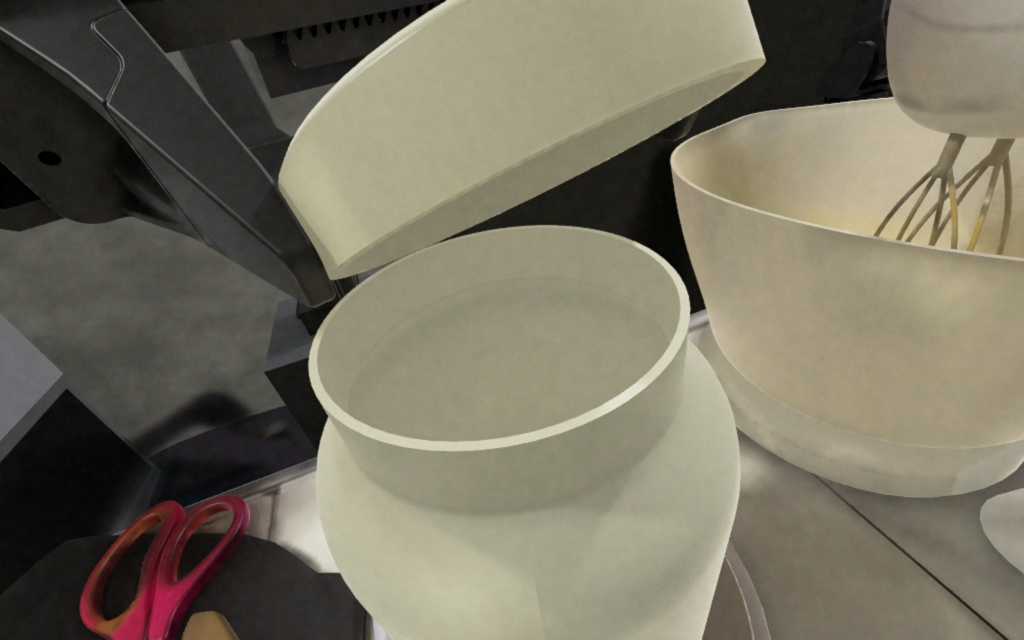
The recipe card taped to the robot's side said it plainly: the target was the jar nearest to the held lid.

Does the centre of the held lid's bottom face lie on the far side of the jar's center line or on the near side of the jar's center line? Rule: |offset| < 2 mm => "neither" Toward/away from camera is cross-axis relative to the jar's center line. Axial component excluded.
far side

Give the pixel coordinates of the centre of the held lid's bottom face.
(529, 188)

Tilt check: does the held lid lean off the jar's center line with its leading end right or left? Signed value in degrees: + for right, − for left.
15

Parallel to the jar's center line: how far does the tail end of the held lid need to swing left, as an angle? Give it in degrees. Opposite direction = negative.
-15

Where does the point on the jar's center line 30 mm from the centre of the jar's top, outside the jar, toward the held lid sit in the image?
(458, 139)

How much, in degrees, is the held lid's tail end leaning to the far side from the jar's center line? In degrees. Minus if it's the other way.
23

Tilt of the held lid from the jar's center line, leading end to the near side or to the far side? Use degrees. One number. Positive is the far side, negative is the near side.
-23

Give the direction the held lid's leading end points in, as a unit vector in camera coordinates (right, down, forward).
[0.42, 0.88, 0.19]

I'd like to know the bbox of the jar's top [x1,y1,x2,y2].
[307, 223, 690, 451]

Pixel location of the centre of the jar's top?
(493, 299)

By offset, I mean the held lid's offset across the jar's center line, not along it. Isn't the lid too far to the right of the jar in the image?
Yes

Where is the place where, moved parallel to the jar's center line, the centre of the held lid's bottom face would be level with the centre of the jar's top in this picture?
(540, 272)

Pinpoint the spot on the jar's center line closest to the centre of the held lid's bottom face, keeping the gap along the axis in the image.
(474, 211)

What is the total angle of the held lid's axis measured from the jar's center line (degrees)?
27 deg
